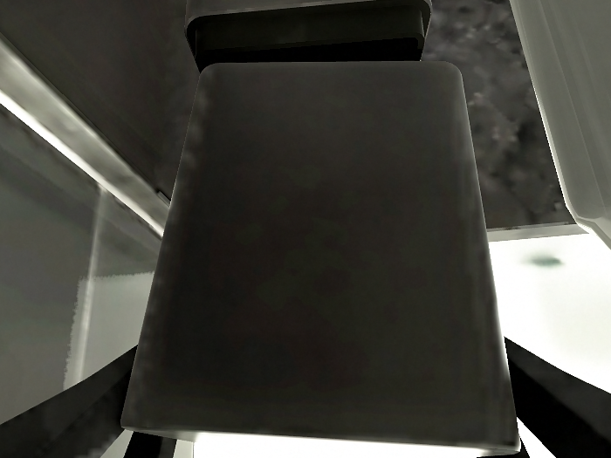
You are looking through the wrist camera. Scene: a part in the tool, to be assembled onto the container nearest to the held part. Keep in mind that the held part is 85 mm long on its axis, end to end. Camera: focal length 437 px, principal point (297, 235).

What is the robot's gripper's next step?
Tilt the part's back end 5° to the right and 6° away from the viewer, pivoting on its leading end. Shift the part 0.004 m to the left and 0.001 m toward the viewer. Then slide it straight on.

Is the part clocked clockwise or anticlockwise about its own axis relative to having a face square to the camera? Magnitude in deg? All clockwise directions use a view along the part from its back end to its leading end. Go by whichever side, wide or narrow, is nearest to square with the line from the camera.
1° anticlockwise

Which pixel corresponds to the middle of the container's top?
(312, 113)

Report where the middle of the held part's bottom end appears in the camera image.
(327, 146)

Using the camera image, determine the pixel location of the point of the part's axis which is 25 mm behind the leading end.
(325, 215)

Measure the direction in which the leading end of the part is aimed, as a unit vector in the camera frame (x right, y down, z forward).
[0.06, -0.88, 0.46]

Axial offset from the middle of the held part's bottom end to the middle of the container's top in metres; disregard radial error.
0.012 m

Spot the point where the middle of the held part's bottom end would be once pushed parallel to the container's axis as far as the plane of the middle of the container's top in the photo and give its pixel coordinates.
(325, 115)

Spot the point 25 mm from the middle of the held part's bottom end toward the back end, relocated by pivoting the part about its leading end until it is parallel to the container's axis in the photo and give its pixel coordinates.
(332, 219)

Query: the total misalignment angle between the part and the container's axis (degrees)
8
